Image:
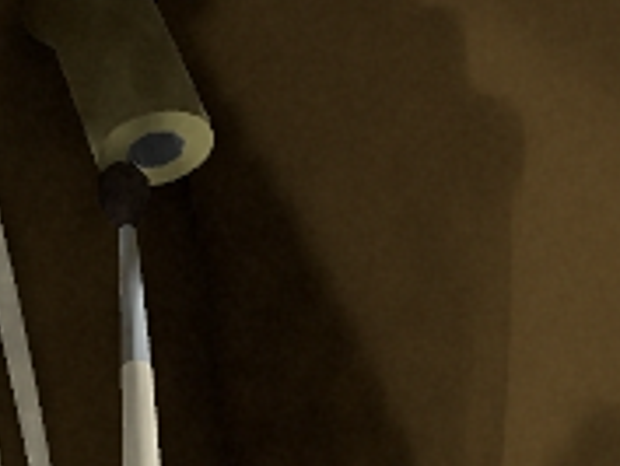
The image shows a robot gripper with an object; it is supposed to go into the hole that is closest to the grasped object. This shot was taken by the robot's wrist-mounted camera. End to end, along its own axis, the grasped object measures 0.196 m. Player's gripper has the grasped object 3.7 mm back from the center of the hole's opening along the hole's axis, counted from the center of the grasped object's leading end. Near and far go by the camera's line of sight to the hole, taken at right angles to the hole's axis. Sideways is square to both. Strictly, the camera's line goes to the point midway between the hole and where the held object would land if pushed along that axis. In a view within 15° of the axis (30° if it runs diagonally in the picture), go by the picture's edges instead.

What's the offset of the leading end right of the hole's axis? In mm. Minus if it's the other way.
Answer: -9.2
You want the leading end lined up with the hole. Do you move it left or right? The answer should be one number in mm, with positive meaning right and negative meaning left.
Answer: 9.2
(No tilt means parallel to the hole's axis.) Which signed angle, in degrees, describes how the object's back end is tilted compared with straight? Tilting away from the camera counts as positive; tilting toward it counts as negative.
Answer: -9.6°
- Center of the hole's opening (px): (156, 150)
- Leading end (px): (122, 169)
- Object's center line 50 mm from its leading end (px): (134, 336)
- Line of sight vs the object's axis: 45.0 deg
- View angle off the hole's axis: 53.0 deg
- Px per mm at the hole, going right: 4.2
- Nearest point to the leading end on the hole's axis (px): (160, 161)
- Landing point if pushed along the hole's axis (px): (117, 158)
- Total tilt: 13.8 deg
